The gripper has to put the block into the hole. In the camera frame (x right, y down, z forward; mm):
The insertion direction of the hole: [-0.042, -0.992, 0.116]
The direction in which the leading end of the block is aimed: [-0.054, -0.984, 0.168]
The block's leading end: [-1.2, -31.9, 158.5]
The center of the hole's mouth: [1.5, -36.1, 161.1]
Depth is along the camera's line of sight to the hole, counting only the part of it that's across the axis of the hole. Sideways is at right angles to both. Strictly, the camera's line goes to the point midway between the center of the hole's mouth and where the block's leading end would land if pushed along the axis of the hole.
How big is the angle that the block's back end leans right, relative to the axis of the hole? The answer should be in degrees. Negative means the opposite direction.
+1

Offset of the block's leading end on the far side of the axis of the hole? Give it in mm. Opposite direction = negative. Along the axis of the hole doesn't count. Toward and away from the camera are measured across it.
-2

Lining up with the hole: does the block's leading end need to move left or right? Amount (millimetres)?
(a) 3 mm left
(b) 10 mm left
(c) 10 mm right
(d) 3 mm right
d

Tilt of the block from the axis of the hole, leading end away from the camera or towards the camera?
away
